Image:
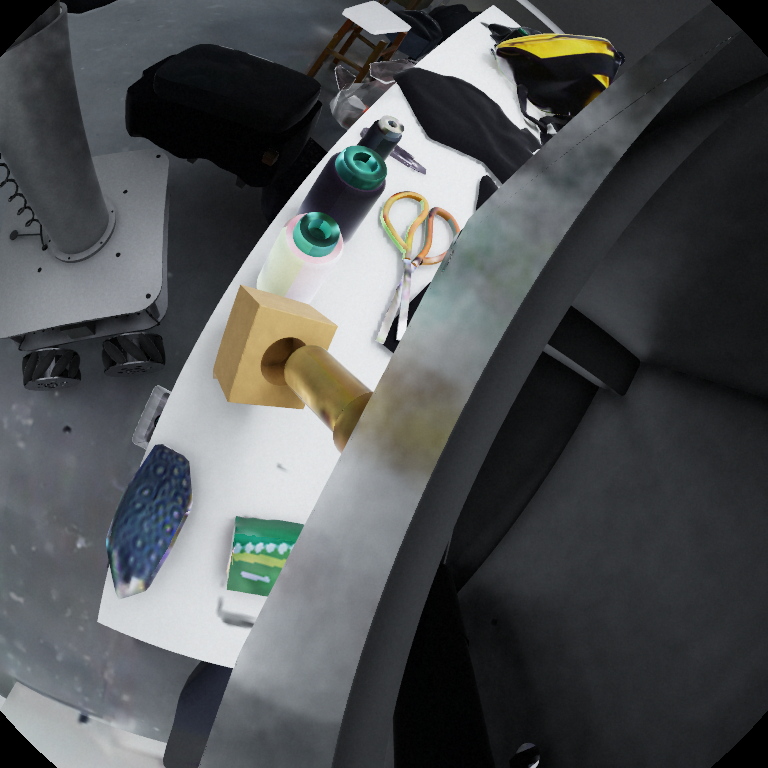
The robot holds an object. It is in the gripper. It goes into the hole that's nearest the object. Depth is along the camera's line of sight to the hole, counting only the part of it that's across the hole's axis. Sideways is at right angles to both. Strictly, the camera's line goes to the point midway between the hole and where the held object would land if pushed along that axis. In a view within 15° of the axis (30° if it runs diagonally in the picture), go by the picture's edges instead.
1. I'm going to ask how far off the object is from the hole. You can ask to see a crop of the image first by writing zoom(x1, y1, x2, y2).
zoom(200, 310, 360, 470)
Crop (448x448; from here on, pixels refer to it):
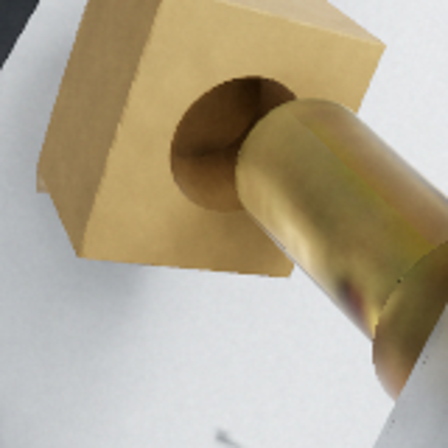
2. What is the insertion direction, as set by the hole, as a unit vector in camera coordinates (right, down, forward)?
[-0.58, -0.48, 0.65]
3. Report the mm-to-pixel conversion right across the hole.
4.4
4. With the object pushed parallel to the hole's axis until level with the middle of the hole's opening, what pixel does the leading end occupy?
(284, 145)
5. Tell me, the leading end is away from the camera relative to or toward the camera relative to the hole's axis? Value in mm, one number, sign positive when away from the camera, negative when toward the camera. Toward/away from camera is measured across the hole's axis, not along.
8.3
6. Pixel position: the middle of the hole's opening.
(240, 146)
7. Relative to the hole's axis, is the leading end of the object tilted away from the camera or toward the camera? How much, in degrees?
5° away
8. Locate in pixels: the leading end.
(300, 162)
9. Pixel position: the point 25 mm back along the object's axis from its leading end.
(347, 209)
